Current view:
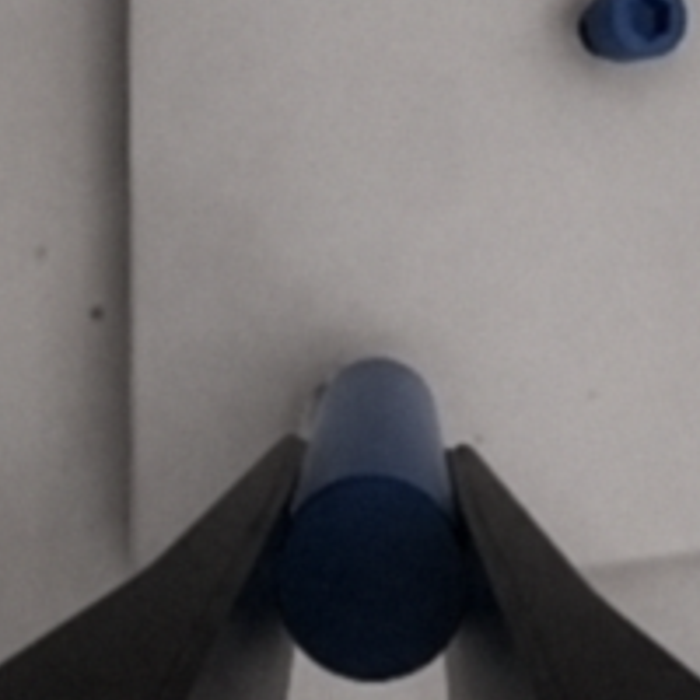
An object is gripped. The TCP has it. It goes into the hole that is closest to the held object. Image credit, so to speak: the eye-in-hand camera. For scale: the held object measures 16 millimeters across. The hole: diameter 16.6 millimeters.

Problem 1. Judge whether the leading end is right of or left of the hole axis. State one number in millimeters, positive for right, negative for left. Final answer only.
0
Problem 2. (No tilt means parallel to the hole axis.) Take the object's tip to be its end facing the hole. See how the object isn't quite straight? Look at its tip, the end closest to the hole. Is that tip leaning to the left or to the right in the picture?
Right
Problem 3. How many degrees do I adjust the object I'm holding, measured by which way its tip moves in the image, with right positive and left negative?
-15°
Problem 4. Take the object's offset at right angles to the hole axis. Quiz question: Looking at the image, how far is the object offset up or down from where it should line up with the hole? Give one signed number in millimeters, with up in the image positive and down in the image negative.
+5 mm
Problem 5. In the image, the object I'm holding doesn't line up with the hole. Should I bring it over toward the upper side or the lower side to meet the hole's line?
lower
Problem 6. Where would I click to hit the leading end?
(378, 417)
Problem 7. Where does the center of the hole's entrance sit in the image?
(356, 428)
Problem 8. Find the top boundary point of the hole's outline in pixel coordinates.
(356, 368)
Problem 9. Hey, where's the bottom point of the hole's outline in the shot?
(356, 488)
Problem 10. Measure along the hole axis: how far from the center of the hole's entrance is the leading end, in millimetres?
12 mm
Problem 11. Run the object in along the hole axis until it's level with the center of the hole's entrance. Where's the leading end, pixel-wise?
(358, 396)
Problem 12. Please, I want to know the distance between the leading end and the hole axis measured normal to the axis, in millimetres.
5 mm
